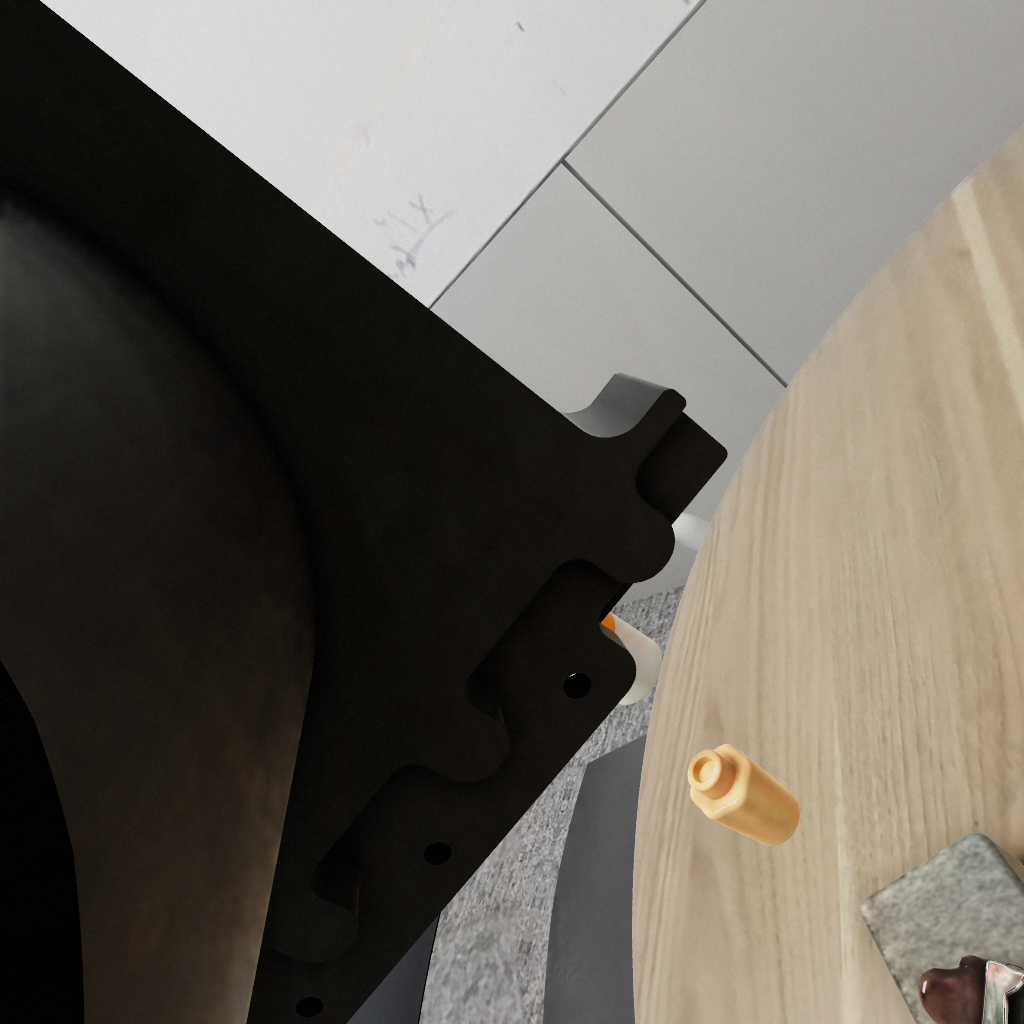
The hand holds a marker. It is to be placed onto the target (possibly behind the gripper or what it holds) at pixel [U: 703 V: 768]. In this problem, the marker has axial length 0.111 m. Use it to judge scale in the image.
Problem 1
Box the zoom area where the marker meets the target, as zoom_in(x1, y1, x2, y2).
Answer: zoom_in(560, 590, 820, 850)
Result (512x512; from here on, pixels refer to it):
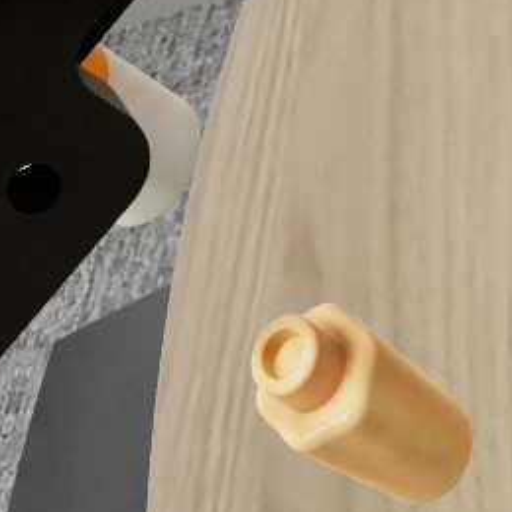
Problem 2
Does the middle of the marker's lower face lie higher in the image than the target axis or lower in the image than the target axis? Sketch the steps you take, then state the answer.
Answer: Leading end at x=148, y=160, target at x=281, y=352
Gap along the axis ≈ 29.9 mm
Pushed straight on, it lands at x=304, y=269
Its miss has a component of 81.9 px up in the image
Scale that way ≈ 7.7 px/mm
Offset = 81.9 / 7.7 = 10.6 mm
Answer: Higher
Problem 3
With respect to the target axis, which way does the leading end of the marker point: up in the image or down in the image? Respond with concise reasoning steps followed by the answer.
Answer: Leading end at x=148, y=160
10 mm back along its center line: x=92, y=125
If it were straight, that would be at x=91, y=121
The difference has a component of 3.0 px down in the image
At about 8.19 px/mm, that's 3.0 / 8.19 = 0.4 mm
Its back end leans asin(0.4 / 10) = 2° that way, so its leading end points up in the image
Answer: Up
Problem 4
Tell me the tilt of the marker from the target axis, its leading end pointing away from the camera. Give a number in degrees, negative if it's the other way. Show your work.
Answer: Leading end at x=148, y=160
10 mm back along its center line: x=92, y=125
If it were straight, that would be at x=91, y=121
The difference has a component of 2.6 px toward the camera
At about 4.52 px/mm, that's 2.6 / 4.52 = 0.6 mm
Its back end leans asin(0.6 / 10) = 3° that way, so its leading end points away from the camera
Answer: 3
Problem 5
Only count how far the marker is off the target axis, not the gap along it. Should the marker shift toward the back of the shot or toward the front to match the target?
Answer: Toward the front
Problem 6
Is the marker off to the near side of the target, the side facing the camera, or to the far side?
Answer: far
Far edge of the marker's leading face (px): x=111, y=138
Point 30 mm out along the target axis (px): x=118, y=245
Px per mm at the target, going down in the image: 7.8
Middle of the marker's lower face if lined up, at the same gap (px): x=118, y=245
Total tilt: 4°
